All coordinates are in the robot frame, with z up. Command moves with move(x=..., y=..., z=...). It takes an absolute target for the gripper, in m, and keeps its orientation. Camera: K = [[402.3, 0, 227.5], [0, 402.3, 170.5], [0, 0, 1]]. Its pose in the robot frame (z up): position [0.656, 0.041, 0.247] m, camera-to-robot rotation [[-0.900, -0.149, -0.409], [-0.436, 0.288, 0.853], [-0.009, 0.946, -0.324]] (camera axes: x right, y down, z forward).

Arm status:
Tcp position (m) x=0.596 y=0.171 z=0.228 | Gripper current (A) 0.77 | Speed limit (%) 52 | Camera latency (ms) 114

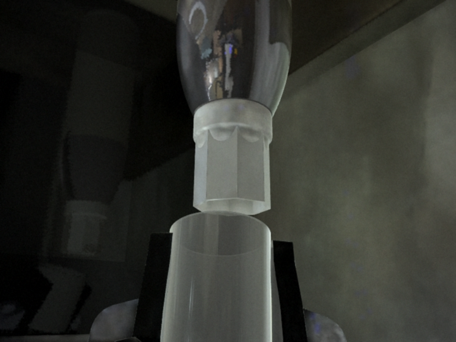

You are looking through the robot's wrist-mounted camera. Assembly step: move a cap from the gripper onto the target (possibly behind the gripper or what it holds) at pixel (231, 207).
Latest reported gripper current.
0.77 A
